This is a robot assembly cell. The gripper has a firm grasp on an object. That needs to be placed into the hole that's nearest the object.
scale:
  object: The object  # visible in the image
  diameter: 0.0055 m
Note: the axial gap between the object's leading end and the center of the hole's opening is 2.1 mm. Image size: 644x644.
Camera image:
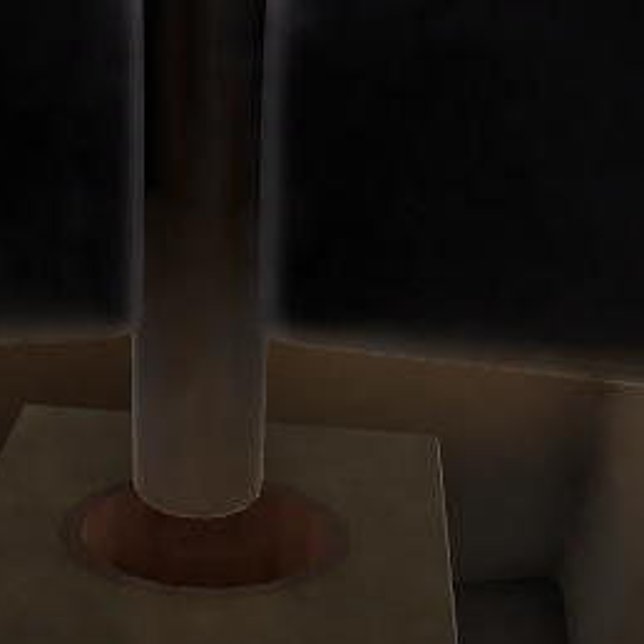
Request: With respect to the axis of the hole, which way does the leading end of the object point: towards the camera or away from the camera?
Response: Away

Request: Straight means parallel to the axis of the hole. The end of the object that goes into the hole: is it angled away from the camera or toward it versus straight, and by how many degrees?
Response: Away from the camera, 3°

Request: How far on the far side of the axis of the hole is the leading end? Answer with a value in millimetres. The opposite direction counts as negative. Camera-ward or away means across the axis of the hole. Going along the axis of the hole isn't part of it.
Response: -0.6

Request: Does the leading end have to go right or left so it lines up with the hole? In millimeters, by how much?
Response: Right, 0.4 mm

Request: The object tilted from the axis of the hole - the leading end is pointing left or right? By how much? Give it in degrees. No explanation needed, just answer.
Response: Right, 1°

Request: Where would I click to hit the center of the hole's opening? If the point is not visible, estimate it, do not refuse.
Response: [206, 531]

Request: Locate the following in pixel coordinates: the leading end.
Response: [198, 493]

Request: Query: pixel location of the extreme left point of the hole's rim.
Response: [80, 527]

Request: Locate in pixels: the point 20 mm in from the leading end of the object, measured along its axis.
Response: [203, 28]

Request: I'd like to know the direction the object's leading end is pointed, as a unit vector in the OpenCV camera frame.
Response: [-0.12, 0.86, 0.50]

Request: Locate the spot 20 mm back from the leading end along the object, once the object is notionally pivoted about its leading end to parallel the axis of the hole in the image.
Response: [210, 24]

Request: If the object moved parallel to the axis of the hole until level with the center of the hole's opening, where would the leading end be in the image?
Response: [197, 537]
